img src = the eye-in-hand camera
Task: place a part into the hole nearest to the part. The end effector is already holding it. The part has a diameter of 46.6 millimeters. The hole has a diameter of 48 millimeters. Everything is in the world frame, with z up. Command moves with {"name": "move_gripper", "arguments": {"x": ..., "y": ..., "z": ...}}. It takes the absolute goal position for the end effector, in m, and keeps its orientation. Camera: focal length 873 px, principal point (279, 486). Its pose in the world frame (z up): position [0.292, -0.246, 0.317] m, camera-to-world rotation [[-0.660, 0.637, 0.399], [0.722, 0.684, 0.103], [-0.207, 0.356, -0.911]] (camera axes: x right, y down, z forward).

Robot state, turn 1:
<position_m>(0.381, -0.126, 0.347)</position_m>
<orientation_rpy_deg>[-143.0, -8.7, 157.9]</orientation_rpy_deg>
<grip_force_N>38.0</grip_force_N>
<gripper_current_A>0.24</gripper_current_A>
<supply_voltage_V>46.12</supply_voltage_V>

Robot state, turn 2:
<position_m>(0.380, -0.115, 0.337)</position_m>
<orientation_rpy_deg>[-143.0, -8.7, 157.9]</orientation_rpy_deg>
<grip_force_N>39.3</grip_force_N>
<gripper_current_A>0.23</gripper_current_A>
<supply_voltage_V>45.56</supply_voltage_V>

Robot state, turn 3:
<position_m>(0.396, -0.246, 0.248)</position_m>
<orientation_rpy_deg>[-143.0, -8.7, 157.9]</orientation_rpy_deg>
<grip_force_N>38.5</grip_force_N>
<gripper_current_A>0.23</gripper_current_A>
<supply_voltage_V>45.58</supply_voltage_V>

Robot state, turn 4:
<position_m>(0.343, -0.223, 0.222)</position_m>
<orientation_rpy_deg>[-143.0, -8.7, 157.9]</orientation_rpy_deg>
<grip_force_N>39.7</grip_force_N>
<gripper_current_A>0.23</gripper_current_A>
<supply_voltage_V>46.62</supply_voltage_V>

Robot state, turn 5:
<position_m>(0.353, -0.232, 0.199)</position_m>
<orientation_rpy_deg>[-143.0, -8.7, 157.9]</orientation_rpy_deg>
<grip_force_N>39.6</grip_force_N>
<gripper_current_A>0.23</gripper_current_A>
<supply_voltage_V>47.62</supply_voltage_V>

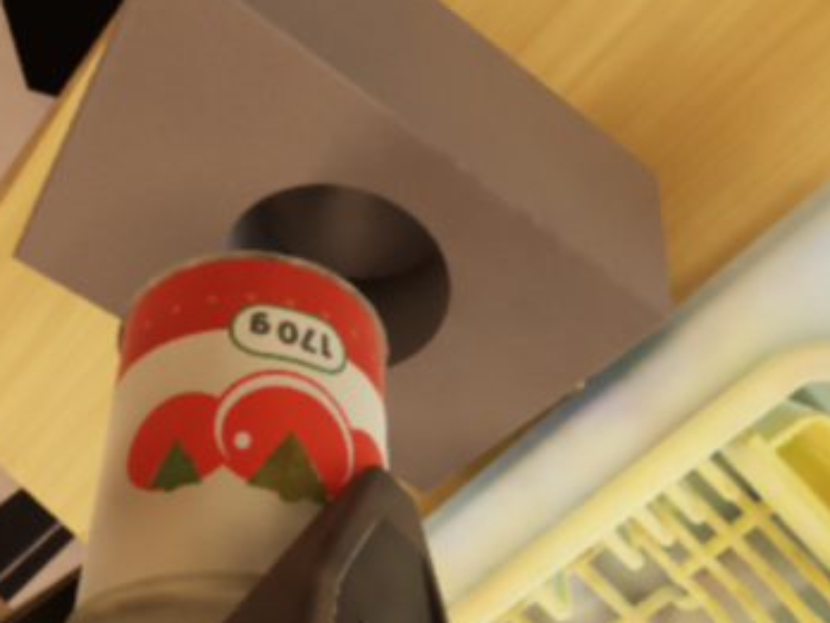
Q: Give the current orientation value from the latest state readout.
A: [-143.0, -8.7, 157.9]

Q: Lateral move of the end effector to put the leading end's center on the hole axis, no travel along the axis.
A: {"name": "move_gripper", "arguments": {"x": 0.355, "y": -0.219, "z": 0.193}}

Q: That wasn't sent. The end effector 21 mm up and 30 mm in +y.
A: {"name": "move_gripper", "arguments": {"x": 0.353, "y": -0.202, "z": 0.220}}

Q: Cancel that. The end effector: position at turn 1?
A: (0.381, -0.126, 0.347)
